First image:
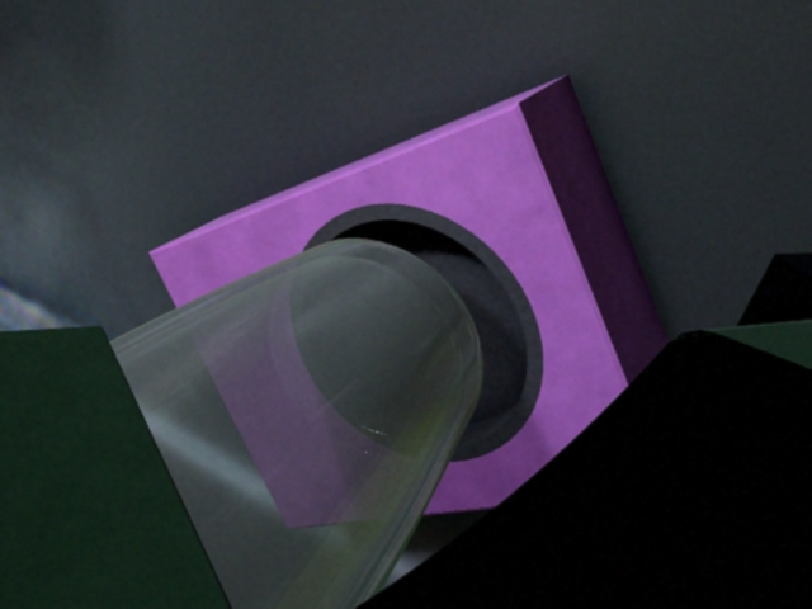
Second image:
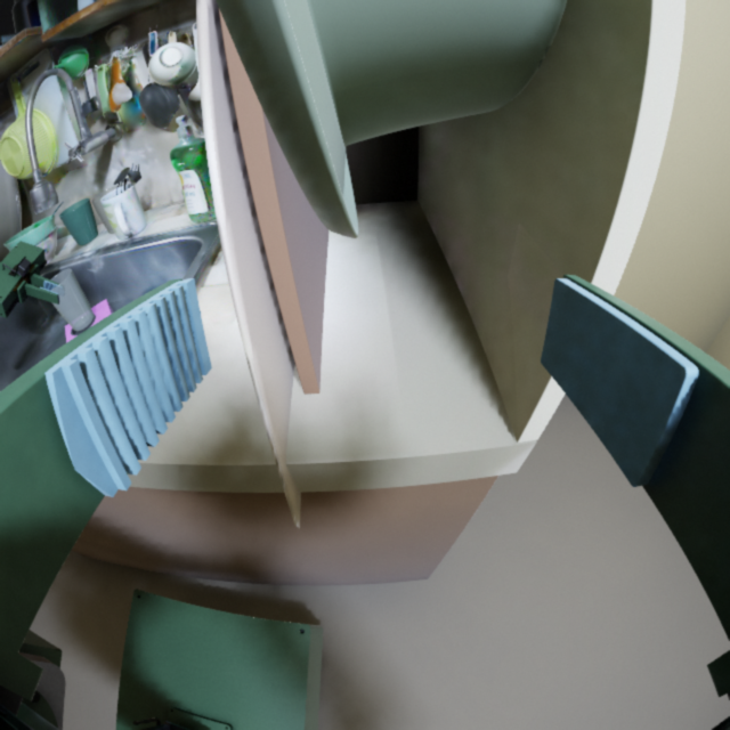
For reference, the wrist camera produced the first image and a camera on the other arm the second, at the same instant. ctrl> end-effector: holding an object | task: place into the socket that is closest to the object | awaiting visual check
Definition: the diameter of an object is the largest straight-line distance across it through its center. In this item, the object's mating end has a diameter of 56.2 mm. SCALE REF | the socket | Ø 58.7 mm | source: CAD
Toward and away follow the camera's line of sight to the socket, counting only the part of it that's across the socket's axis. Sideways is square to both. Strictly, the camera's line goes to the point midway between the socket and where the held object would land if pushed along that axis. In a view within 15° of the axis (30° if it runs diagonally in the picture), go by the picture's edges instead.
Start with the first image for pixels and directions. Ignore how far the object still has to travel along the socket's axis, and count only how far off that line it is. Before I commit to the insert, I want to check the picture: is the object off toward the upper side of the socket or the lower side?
It's off toward the upper side in the picture.

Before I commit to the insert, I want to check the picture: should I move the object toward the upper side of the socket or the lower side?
Move it toward the lower side in the picture.

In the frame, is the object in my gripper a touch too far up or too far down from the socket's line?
up

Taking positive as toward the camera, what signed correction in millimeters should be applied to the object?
+4 mm

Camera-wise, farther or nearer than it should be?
Farther
